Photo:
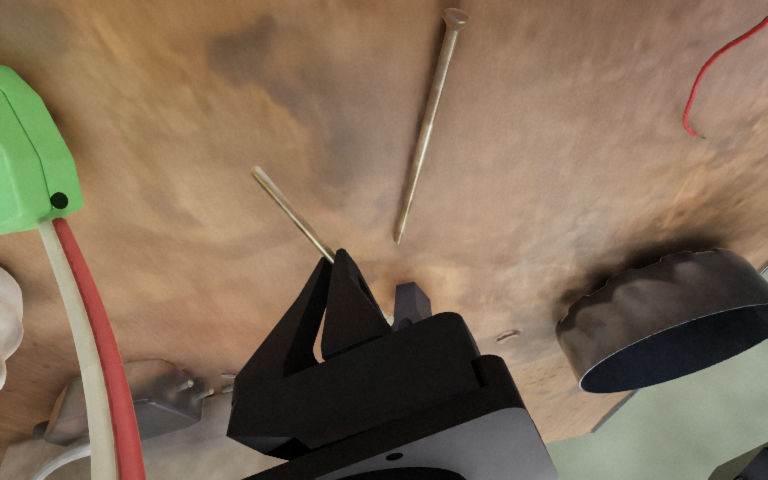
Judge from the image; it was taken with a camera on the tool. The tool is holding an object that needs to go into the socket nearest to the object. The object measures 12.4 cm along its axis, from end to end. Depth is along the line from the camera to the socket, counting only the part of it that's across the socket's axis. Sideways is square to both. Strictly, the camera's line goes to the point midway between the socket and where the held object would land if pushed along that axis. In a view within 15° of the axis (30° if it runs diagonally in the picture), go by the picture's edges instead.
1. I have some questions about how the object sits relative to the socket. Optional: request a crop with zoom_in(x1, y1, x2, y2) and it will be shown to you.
zoom_in(350, 290, 450, 390)
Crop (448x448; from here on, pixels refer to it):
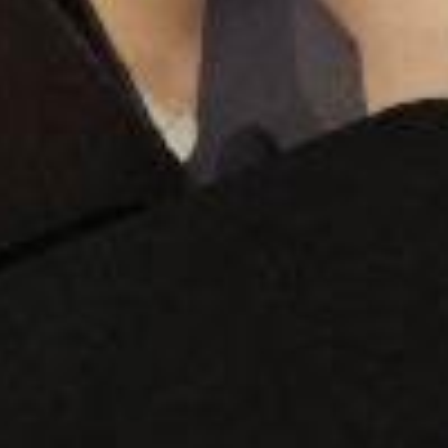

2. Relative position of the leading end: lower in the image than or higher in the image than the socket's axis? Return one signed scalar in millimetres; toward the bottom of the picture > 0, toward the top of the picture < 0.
4.4

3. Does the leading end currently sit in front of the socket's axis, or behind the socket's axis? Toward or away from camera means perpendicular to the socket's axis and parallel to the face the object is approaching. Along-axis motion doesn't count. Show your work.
Leading end at [169, 139], socket at [247, 160]
Gap along the axis ≈ 10.5 mm
Pushed straight in, it lands at [203, 168]
Its miss has a component of 29.5 px away from the viewer
Scale that way ≈ 6.58 px/mm
Offset = 29.5 / 6.58 = 4.5 mm
=> behind
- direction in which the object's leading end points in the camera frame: [0.38, 0.57, 0.73]
